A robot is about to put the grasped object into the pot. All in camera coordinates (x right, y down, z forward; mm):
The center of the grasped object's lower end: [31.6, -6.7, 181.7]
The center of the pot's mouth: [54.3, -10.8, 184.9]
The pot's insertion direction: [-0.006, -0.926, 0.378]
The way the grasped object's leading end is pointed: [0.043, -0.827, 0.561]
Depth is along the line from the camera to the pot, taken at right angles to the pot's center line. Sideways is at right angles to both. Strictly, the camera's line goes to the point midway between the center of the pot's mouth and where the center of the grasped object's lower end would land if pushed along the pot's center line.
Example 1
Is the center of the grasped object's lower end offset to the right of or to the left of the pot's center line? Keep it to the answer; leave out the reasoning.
left
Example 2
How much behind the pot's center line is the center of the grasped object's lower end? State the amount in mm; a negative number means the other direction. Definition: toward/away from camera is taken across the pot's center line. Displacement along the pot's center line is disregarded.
-7.1
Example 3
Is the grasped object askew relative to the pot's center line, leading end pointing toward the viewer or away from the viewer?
away
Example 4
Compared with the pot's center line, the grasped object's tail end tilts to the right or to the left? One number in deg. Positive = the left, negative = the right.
0
